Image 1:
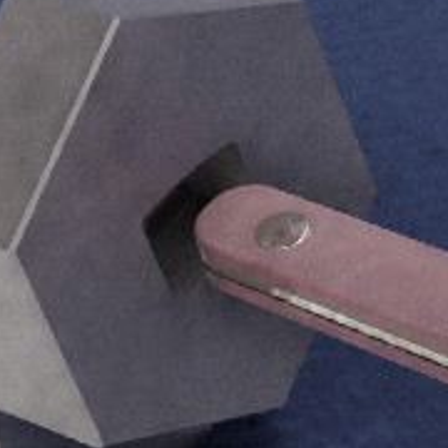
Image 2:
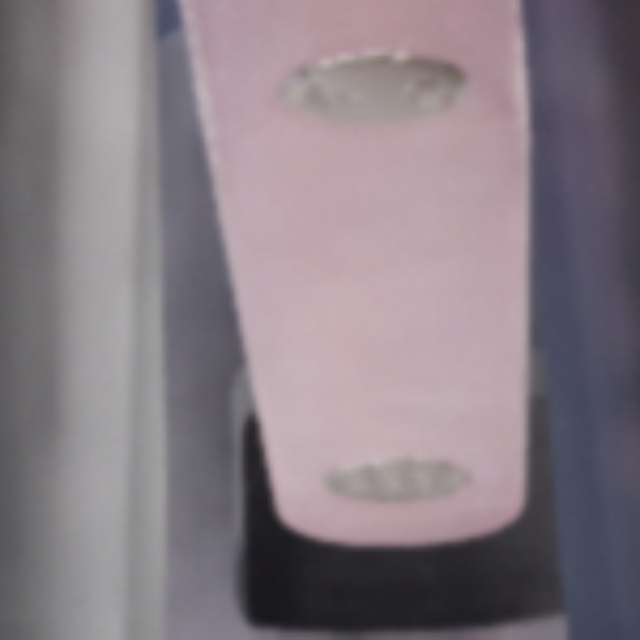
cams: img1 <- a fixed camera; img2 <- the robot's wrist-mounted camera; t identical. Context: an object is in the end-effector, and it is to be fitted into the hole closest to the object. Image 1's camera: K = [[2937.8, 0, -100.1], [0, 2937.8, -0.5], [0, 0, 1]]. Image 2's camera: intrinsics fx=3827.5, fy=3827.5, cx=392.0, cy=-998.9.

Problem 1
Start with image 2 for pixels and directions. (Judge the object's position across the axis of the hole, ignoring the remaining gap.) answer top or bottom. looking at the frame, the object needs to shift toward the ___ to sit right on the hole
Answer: bottom

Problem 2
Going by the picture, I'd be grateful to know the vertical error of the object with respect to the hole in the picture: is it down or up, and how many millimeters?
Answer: Up, 1 mm

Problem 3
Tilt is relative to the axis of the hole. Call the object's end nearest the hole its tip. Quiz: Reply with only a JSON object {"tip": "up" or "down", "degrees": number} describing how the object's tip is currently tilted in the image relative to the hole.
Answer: {"tip": "down", "degrees": 7}

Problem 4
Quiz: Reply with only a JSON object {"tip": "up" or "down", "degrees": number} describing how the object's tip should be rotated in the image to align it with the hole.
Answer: {"tip": "up", "degrees": 7}
